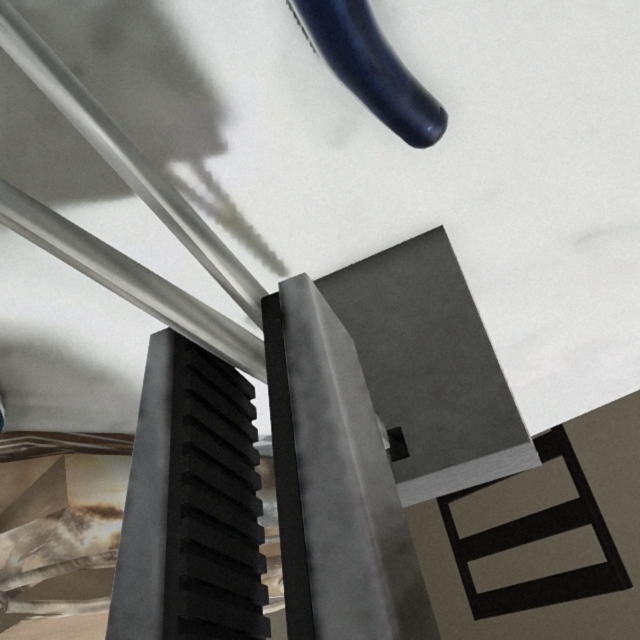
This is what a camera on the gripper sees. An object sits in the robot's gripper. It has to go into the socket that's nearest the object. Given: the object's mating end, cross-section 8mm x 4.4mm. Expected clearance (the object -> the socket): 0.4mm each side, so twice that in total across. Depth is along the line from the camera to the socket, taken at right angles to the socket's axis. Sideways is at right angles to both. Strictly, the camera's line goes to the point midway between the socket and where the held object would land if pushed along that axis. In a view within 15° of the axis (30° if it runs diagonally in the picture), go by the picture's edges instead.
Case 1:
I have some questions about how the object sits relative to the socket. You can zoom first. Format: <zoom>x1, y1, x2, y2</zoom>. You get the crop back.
<zoom>360, 410, 460, 510</zoom>
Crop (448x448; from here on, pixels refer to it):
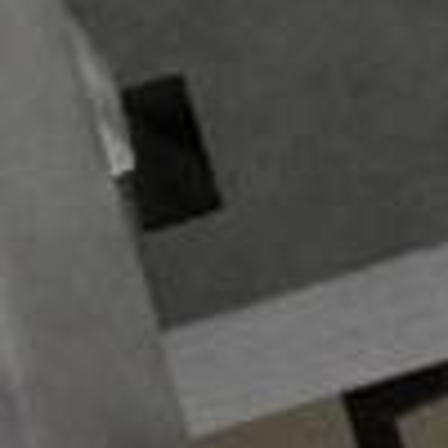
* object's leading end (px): (102, 123)
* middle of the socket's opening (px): (162, 152)
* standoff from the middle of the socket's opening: 11.9 mm
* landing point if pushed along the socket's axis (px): (161, 159)
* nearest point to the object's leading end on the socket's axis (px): (102, 116)
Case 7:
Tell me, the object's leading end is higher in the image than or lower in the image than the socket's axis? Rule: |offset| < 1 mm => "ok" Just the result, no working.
ok
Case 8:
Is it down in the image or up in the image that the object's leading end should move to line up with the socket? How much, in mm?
up, 0.4 mm
